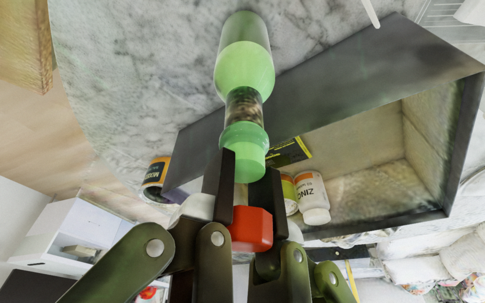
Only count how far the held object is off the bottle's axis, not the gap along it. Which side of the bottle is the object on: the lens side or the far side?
the far side
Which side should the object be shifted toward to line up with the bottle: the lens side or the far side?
the lens side
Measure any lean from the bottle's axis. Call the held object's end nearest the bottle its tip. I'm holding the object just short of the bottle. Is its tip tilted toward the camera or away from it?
Toward the camera.
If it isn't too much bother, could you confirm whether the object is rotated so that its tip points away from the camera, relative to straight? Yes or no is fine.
No
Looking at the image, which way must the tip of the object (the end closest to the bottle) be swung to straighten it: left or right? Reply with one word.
left
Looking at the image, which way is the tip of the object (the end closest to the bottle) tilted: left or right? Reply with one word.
right
